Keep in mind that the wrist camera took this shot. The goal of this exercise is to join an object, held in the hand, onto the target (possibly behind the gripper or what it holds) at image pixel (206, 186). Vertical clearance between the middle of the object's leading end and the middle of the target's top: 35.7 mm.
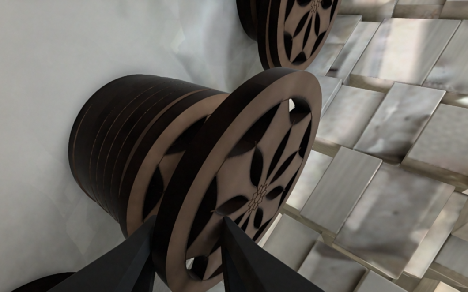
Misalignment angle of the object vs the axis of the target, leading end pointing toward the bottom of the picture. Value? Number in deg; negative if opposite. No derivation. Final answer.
-1

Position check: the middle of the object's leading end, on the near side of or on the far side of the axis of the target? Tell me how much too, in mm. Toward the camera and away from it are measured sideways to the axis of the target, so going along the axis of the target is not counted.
19.7 mm to the near side

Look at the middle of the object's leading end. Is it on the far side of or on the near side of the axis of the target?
Near side

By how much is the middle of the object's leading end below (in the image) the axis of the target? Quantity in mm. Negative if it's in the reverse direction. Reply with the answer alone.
-10.8

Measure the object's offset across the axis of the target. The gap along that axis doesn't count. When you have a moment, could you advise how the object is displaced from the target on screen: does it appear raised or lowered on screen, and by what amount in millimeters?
Raised, 10.8 mm
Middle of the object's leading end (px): (243, 189)
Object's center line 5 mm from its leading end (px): (250, 194)
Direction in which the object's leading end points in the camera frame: [-0.69, -0.45, 0.56]
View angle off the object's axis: 69°
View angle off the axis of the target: 59°
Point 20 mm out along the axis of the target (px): (226, 199)
